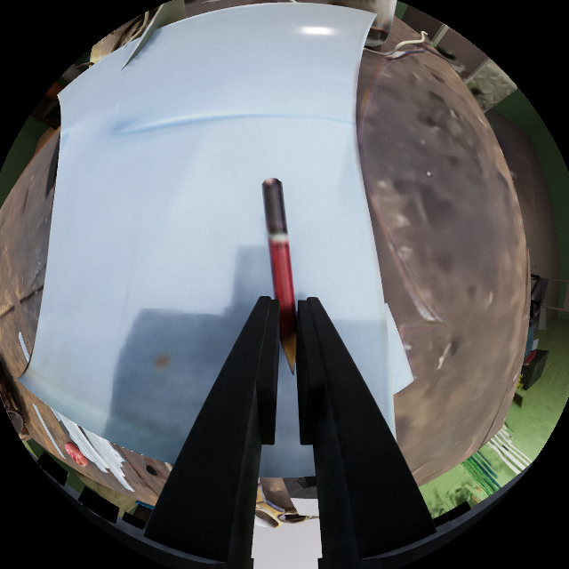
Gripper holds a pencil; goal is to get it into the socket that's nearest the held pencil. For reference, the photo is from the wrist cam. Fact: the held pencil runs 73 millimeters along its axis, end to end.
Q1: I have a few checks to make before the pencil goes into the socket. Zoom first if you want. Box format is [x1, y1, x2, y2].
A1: [120, 300, 380, 560]
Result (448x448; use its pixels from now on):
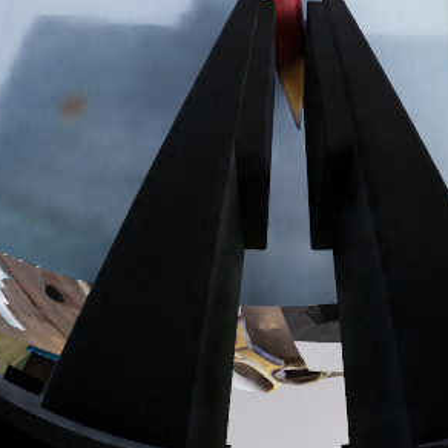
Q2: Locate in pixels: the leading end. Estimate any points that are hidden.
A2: x=298, y=129
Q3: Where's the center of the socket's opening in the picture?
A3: x=327, y=309
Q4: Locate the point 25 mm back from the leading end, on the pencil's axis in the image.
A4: x=286, y=23
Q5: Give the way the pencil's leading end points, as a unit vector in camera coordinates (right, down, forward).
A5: [0.11, 0.99, 0.10]
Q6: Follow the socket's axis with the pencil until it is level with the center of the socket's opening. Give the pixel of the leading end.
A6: x=345, y=311
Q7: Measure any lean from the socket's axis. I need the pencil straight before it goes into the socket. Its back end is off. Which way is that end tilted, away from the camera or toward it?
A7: Toward the camera.
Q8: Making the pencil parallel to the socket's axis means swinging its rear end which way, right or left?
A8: left
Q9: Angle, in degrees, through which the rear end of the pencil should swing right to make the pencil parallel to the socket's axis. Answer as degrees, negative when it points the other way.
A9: -6
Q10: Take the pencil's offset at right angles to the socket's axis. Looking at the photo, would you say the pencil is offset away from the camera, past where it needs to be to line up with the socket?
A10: No
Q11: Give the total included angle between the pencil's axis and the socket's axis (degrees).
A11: 6°
